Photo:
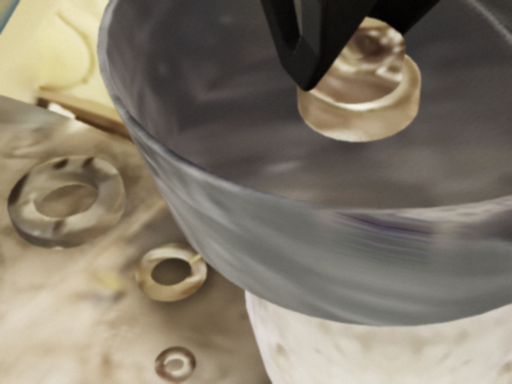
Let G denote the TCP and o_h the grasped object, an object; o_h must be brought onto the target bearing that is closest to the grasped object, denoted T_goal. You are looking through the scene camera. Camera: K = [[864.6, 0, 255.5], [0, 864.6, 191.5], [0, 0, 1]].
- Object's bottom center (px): [351, 71]
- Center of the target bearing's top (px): [358, 77]
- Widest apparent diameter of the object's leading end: 104 px
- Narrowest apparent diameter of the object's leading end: 63 px
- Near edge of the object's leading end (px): [350, 104]
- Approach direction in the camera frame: [0.08, 0.71, 0.70]
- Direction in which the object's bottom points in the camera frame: [0.06, 0.71, 0.70]

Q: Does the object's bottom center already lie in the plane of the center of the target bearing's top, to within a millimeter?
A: Yes
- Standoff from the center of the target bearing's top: 0.5 mm
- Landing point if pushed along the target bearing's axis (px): [351, 72]
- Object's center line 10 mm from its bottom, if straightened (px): [350, 45]
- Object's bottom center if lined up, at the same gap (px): [358, 76]

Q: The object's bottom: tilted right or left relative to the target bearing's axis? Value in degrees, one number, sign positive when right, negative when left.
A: -1

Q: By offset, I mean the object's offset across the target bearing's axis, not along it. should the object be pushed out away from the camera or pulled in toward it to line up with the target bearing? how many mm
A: pulled in toward the camera, 2.9 mm

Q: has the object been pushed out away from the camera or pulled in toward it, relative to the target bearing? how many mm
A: pushed out away from the camera, 2.9 mm
